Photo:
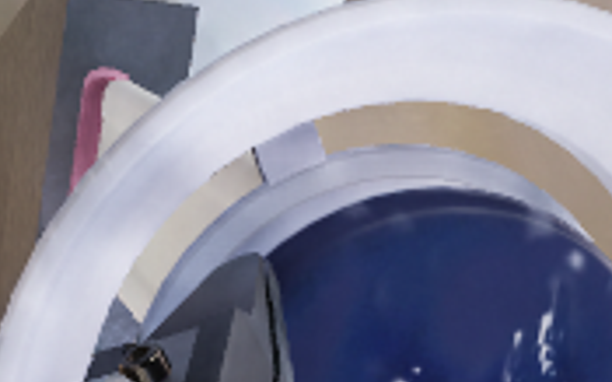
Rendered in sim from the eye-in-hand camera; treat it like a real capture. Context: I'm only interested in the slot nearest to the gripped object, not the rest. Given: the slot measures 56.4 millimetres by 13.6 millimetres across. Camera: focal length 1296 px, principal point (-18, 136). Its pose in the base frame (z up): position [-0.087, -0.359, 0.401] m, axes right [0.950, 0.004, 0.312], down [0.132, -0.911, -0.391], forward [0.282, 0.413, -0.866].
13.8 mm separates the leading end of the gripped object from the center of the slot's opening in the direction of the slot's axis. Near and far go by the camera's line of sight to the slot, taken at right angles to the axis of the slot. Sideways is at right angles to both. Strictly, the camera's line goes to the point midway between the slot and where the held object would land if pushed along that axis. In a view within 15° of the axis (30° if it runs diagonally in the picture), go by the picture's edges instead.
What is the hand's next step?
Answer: Swing the gripped object's tail end 6° toward the top of the picture and 5° away from the viewer, pivoting on its leading end. Move the gripped object 2 mm toward the bottom of the picture and 2 mm away from the viewer. Then slide it straight in.
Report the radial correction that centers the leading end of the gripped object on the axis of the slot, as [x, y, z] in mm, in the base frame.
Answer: [1.2, -1.9, -1.1]
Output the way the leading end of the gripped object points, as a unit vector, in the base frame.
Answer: [0.12, 0.56, -0.82]
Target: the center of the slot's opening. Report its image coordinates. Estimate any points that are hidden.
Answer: (95, 169)
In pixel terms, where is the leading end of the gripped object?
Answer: (108, 168)
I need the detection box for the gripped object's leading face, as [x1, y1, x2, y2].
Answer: [80, 79, 137, 256]
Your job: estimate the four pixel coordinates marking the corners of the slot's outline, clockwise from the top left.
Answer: (87, 75), (129, 80), (104, 262), (62, 259)
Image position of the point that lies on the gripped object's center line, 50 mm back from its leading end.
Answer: (154, 208)
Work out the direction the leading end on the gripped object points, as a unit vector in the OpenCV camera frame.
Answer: [-0.14, -0.18, 0.97]
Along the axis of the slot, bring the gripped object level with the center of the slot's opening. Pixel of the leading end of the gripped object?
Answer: (93, 162)
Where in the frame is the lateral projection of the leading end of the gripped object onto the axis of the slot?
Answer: (111, 176)
